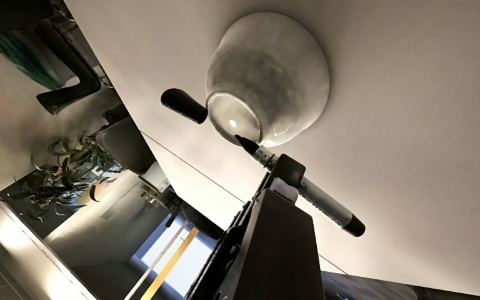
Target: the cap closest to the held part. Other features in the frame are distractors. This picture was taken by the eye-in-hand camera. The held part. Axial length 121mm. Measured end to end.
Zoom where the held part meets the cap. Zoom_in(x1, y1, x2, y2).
zoom_in(180, 80, 280, 180)
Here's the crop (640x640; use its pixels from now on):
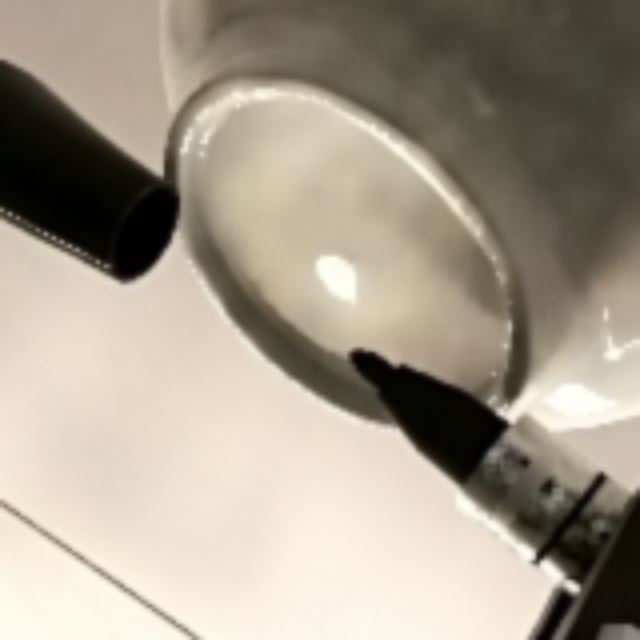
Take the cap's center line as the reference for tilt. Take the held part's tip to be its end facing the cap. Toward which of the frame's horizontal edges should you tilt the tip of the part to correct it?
Toward the bottom edge
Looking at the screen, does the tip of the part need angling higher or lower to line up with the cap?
Lower
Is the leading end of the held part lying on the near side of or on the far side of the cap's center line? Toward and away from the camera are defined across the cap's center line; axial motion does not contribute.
Far side
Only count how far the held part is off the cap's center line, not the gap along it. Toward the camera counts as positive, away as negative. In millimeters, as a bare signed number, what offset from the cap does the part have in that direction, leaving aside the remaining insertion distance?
-3.2
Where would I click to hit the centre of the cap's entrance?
(145, 232)
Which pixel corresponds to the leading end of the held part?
(350, 351)
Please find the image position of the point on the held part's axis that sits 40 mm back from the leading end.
(588, 534)
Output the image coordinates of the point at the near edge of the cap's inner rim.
(123, 220)
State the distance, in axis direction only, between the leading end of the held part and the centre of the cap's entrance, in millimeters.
33.2 mm
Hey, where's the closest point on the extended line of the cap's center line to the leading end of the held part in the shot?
(345, 346)
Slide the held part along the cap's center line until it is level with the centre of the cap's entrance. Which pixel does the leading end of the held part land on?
(154, 240)
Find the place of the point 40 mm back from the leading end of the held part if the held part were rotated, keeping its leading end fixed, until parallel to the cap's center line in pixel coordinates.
(612, 500)
